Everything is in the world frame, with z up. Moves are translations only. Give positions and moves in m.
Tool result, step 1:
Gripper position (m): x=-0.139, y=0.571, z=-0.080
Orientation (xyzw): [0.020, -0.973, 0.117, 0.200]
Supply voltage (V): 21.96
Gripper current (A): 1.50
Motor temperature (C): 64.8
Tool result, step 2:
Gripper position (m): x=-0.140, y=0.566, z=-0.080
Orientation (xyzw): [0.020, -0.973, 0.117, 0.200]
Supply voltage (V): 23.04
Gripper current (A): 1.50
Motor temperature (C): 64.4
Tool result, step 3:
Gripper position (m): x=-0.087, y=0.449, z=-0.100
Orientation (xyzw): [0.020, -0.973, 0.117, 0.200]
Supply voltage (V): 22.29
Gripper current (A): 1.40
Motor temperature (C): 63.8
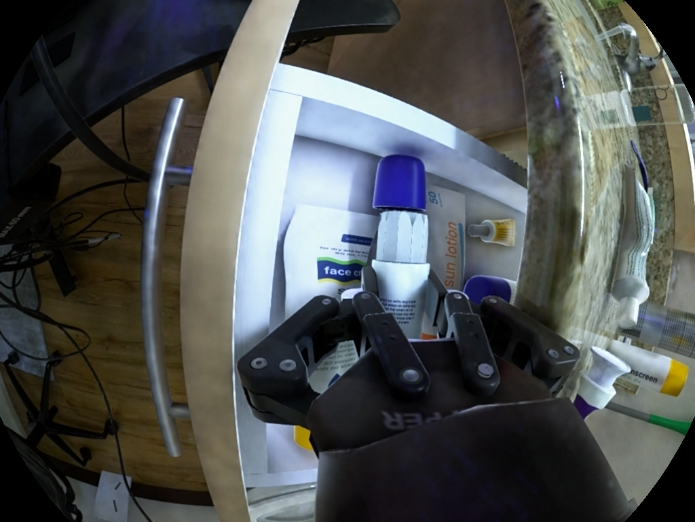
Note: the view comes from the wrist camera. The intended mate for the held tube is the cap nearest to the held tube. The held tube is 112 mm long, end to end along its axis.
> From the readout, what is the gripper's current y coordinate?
0.449 m

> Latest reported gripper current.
1.40 A

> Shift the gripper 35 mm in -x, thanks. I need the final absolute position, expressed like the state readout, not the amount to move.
x=-0.122, y=0.449, z=-0.100
